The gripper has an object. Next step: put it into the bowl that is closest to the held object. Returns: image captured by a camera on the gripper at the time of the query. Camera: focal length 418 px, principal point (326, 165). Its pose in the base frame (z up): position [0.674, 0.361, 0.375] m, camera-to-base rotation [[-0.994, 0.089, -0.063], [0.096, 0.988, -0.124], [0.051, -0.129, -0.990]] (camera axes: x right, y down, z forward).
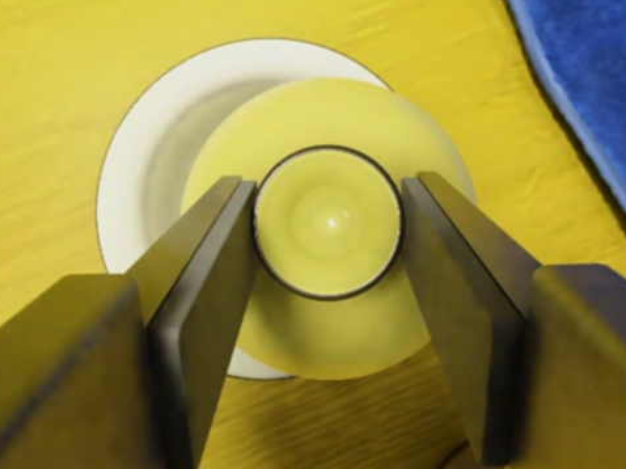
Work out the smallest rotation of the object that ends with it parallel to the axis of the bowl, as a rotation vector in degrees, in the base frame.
[-1, -4, 0]
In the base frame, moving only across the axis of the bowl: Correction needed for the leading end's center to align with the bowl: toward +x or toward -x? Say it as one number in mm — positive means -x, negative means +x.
-14.3
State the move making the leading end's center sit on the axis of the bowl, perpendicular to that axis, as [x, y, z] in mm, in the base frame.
[14.3, -6.9, 0.0]
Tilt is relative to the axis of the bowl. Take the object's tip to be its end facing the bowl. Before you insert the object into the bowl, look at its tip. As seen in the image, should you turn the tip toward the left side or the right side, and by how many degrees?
The left side, 4 degrees
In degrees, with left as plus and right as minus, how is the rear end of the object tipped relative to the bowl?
+4°
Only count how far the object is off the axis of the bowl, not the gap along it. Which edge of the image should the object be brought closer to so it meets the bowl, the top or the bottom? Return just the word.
top
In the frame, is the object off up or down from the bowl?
down
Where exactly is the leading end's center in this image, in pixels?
(328, 221)
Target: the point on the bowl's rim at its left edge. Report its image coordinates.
(104, 200)
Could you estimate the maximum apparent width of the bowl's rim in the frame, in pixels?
329 px
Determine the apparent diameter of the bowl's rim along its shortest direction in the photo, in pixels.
320 px
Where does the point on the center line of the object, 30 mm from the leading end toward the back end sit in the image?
(327, 221)
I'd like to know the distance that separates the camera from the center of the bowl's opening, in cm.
11.2 cm
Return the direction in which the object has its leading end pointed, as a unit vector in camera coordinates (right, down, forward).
[0.01, 0.13, 0.99]
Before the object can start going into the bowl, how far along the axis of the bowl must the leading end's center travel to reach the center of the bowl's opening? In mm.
Unclear when looking along the axis: about 2 to 14 mm. A look from the side would settle it.
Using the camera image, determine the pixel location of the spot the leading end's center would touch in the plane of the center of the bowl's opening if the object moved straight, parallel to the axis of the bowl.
(327, 221)
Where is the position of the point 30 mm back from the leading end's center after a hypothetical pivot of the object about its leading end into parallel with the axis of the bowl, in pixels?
(338, 221)
